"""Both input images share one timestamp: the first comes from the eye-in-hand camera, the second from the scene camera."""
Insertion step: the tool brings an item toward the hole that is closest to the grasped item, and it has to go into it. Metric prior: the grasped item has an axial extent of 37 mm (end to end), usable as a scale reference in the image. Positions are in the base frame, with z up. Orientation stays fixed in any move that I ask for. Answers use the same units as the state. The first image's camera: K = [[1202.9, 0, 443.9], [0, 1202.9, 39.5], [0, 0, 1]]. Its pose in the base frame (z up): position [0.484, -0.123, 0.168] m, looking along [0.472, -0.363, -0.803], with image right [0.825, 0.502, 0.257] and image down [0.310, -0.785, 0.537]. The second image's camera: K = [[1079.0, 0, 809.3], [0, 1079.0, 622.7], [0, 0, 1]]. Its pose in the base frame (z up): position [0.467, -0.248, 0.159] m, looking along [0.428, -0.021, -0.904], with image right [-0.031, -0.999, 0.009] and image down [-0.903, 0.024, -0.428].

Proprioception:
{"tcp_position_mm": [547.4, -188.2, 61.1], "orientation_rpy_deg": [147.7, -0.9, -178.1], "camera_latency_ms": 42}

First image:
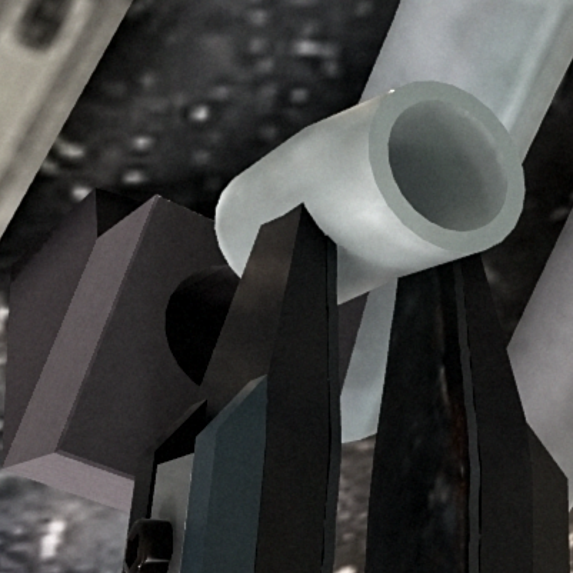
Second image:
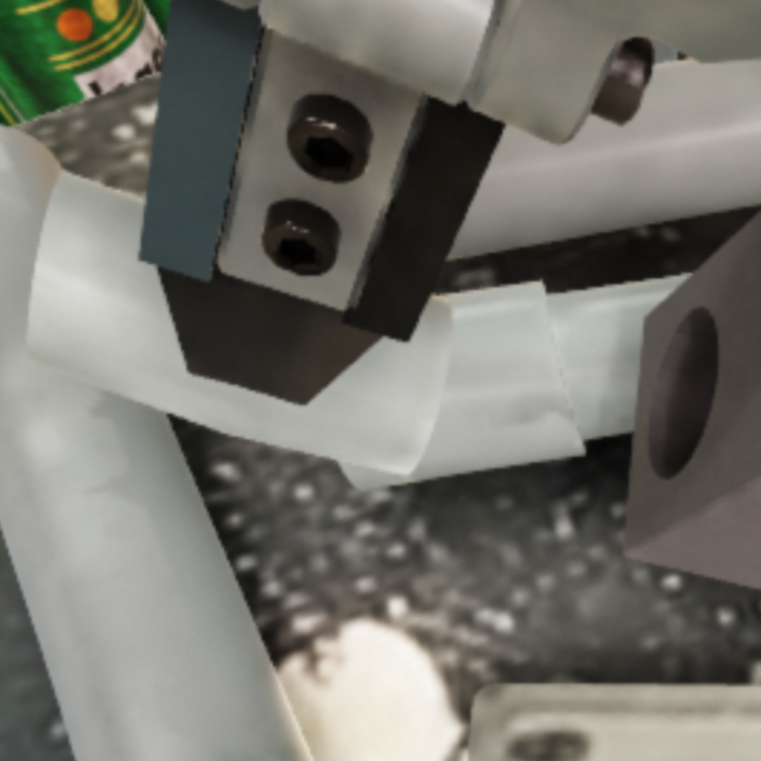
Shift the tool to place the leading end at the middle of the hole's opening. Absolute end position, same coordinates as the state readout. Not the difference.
[555.6, -216.7, 48.4]
